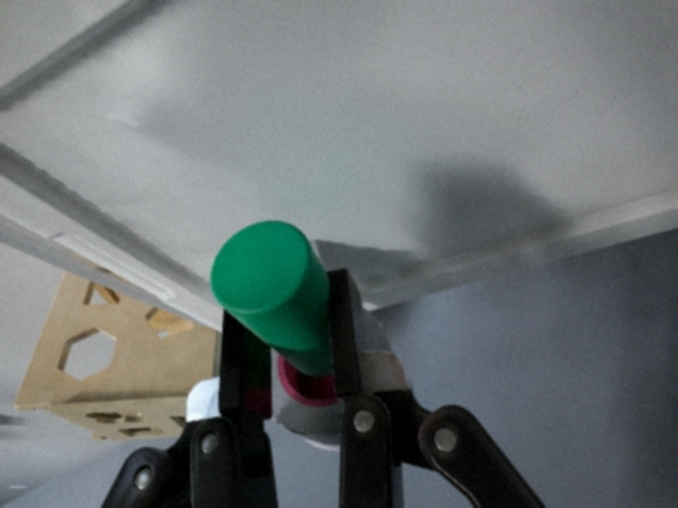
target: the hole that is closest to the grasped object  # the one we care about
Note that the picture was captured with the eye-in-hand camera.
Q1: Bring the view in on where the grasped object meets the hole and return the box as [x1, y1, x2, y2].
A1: [190, 220, 450, 480]
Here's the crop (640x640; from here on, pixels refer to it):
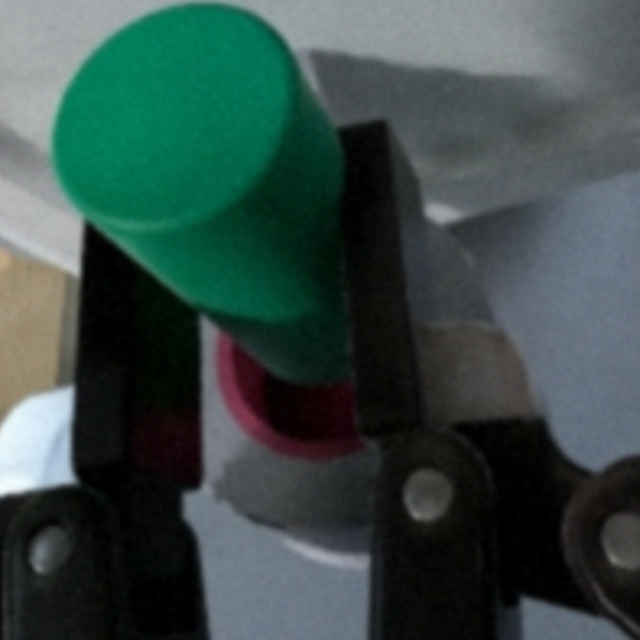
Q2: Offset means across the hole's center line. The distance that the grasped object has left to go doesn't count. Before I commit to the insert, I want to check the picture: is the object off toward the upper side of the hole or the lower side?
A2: It's off toward the upper side in the picture.
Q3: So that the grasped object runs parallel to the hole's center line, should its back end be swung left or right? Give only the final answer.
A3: Right
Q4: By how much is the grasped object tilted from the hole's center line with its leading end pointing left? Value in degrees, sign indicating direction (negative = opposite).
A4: -3
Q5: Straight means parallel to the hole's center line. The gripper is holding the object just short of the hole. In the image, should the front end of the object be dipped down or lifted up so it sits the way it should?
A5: down
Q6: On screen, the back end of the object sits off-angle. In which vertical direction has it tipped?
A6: Down
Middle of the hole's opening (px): (322, 343)
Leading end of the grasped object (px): (326, 296)
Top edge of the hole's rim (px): (325, 255)
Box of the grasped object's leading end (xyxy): [241, 213, 413, 387]
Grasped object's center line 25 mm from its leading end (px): (276, 236)
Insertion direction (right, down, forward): [0.18, 0.55, 0.82]
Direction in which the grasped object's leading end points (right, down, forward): [0.24, 0.51, 0.82]
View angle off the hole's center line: 23°
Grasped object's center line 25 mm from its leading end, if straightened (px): (287, 230)
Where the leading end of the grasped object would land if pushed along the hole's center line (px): (331, 306)
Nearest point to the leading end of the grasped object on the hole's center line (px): (316, 334)
